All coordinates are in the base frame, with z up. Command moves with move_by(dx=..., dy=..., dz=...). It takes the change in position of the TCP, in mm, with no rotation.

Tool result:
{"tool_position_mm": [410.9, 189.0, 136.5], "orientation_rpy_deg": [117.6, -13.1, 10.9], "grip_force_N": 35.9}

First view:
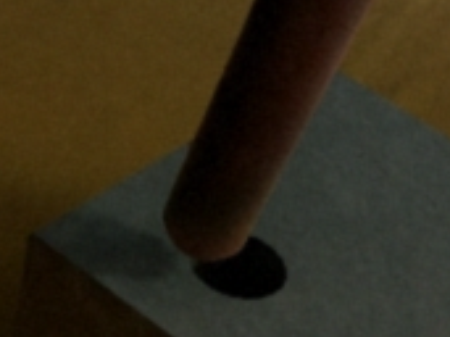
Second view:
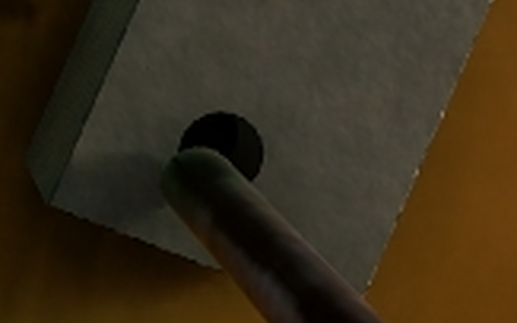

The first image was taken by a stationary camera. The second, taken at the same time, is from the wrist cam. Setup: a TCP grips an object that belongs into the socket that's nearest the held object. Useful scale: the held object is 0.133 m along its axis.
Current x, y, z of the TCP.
[410.9, 189.0, 136.5]
